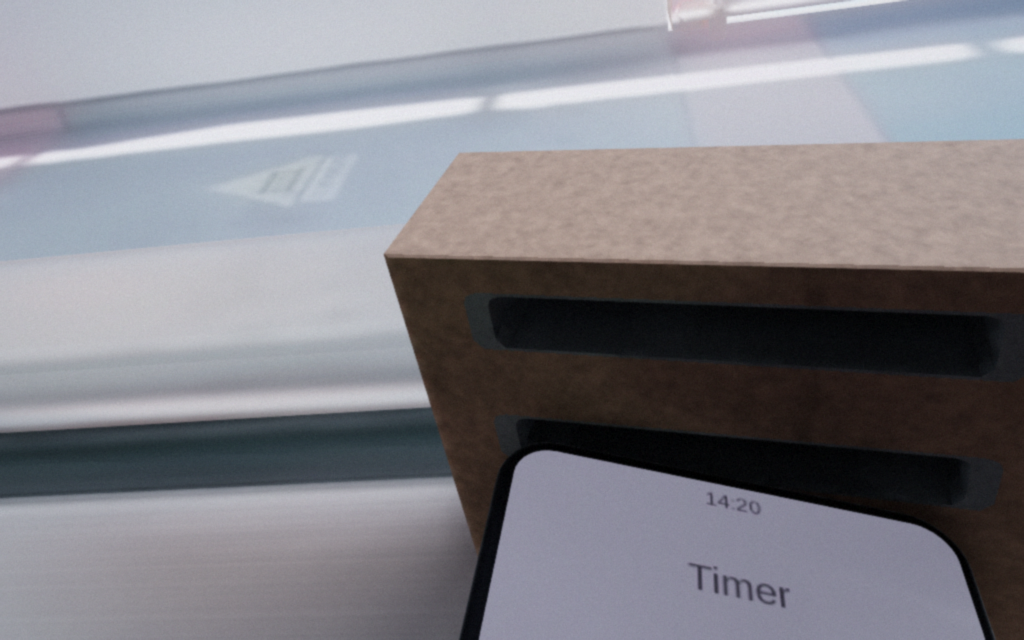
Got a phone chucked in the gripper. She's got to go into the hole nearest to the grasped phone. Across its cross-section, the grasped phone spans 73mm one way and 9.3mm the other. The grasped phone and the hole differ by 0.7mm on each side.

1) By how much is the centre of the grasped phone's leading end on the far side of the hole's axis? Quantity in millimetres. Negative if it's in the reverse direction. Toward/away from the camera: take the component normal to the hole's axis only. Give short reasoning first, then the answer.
Leading end at x=722, y=492, hole at x=723, y=458
Gap along the axis ≈ 7.8 mm
Pushed straight in, it lands at x=726, y=456
Its miss has a component of 2.5 px toward the camera
Scale that way ≈ 3.99 px/mm
Offset = 2.5 / 3.99 = 0.6 mm
Answer: -0.6

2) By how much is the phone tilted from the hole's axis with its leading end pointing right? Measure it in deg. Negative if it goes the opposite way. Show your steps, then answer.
Leading end at x=722, y=492
20 mm back along its center line: x=728, y=598
If it were straight, that would be at x=708, y=597
The difference has a component of 20.0 px right
At about 7.21 px/mm, that's 20.0 / 7.21 = 2.8 mm
Its rear end leans asin(2.8 / 20) = 8° that way, so its leading end points left
Answer: -8

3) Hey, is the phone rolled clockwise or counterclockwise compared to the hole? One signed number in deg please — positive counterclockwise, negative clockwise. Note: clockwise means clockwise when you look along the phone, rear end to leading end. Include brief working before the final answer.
Across its leading end, its midline runs from x=528, y=452 to x=921, y=532
Matched to the hole, that would run from x=528, y=490 to x=938, y=494
So it's rolled about 17° clockwise
Answer: -17

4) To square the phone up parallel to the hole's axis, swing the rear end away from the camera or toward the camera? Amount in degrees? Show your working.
If it were straight, the phone would be seen about 50° from end-on
It's seen about 49° from end-on
Its rear end leans 50 - 49 = 1° toward the camera, so its leading end points away from the camera
Answer: 1° away

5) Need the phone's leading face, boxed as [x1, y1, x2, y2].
[527, 436, 923, 544]
